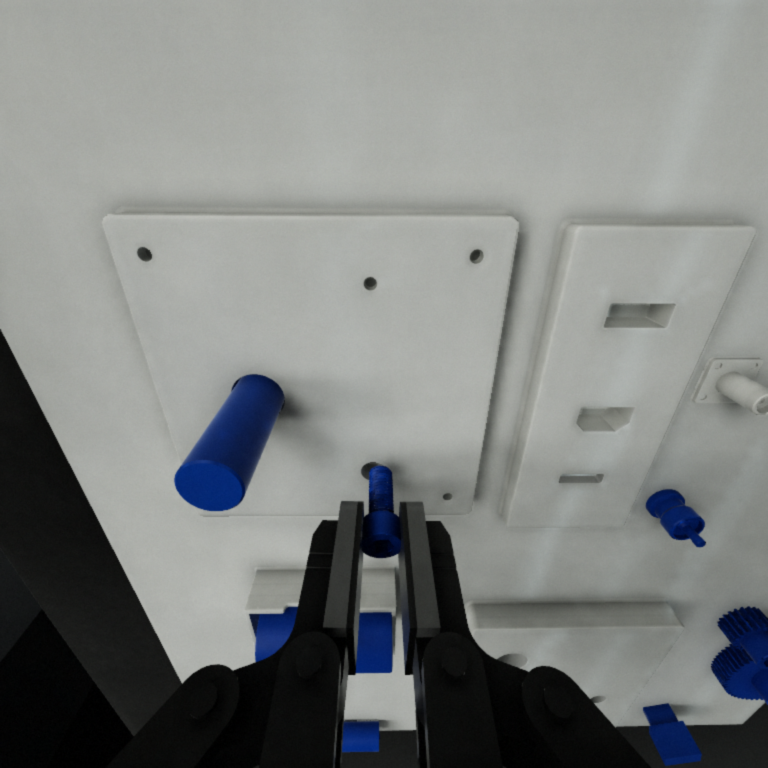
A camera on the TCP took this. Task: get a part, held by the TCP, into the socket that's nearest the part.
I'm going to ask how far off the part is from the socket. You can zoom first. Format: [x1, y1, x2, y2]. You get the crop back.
[290, 410, 460, 580]
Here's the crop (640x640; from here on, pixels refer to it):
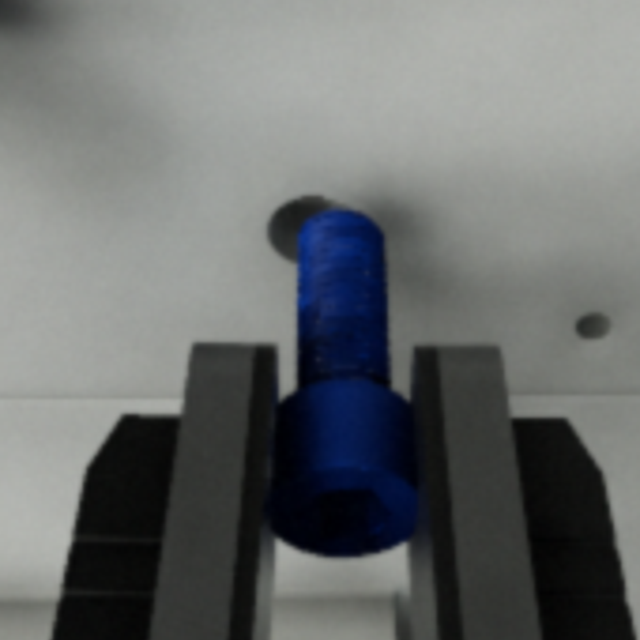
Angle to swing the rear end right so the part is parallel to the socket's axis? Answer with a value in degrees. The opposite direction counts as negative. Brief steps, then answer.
Leading end at x=341, y=237
20 mm back along its center line: x=343, y=423
If it were straight, that would be at x=343, y=406
The difference has a component of 0.2 px right
At about 12.22 px/mm, that's 0.2 / 12.22 = 0.0 mm
Its rear end leans asin(0.0 / 20) = 0° that way
Final answer: 0
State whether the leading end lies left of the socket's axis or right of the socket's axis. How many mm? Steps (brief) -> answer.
Leading end at x=341, y=237, socket at x=313, y=232
Gap along the axis ≈ 5.7 mm
Pushed straight in, it lands at x=341, y=196
Its miss has a component of 27.4 px right
Scale that way ≈ 10.18 px/mm
Offset = 27.4 / 10.18 = 2.7 mm
Final answer: 2.7 mm right
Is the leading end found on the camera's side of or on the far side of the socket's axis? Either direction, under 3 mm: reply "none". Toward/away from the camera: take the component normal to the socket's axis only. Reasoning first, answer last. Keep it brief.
Leading end at x=341, y=237, socket at x=313, y=232
Gap along the axis ≈ 5.7 mm
Pushed straight in, it lands at x=341, y=196
Its miss has a component of 35.8 px towards the camera
Scale that way ≈ 7.84 px/mm
Offset = 35.8 / 7.84 = 4.6 mm
Final answer: camera's side
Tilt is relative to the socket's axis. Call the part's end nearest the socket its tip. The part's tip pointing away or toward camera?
toward
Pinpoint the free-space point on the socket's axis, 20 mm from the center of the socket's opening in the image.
x=311, y=390
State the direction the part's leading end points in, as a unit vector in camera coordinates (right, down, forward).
[-0.02, -0.57, 0.82]
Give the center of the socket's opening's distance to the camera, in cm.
14.3 cm
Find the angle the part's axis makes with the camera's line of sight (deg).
48
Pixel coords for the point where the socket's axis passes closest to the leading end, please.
x=313, y=273
